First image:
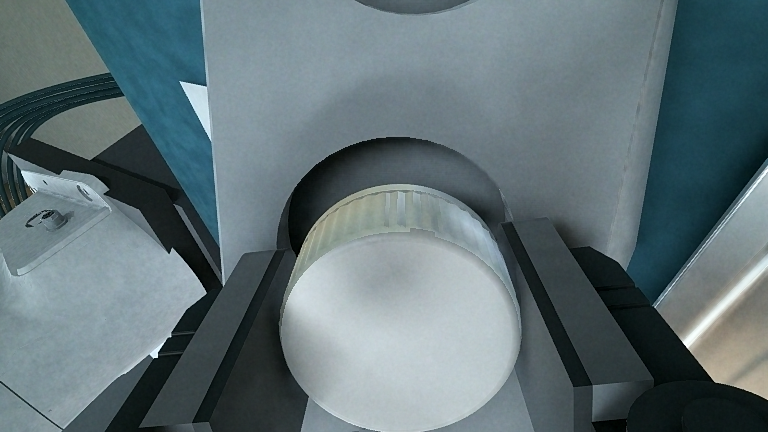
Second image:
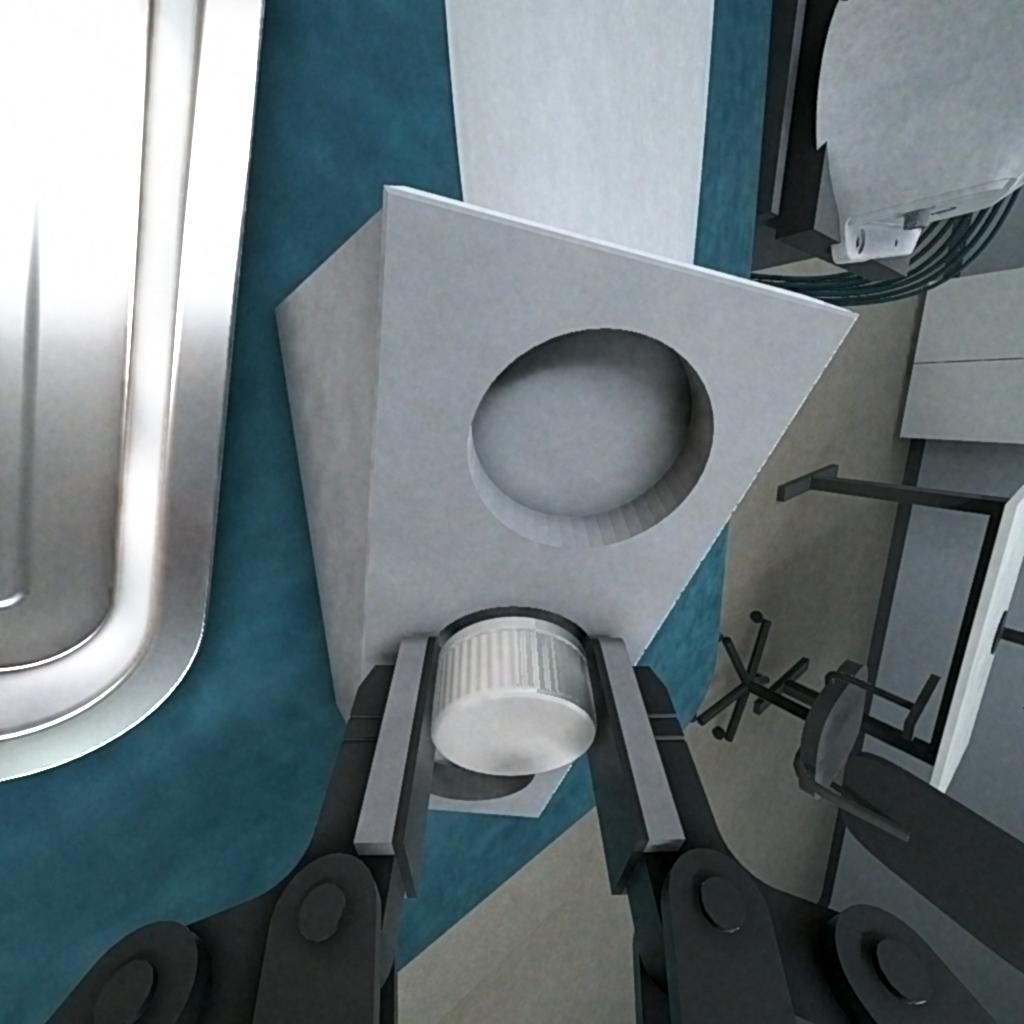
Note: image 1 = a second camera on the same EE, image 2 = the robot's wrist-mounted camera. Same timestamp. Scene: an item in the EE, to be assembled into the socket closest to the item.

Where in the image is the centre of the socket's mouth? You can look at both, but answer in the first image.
(396, 254)

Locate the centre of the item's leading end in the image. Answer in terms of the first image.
(399, 281)

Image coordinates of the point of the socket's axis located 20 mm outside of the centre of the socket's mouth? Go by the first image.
(396, 325)

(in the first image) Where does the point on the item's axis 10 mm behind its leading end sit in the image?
(399, 316)

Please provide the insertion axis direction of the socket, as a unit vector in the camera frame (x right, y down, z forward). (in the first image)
[0.02, -0.37, 0.93]

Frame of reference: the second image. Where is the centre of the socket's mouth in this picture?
(512, 663)

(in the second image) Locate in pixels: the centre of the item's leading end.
(512, 665)

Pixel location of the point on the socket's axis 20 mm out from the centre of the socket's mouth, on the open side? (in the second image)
(513, 753)

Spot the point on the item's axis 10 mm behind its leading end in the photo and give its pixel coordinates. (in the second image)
(513, 708)

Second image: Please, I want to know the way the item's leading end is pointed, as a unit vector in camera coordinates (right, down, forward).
[-0.02, -0.59, 0.81]

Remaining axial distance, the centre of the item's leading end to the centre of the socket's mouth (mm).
2.8 mm

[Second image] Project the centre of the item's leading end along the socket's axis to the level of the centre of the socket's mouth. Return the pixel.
(511, 654)

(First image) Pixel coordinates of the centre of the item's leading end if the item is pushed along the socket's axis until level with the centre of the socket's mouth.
(399, 273)

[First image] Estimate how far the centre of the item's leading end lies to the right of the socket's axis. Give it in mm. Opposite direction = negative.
0.6

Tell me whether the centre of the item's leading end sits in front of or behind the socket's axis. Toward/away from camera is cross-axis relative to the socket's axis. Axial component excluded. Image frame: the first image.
Behind

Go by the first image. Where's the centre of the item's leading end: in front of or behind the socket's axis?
Behind
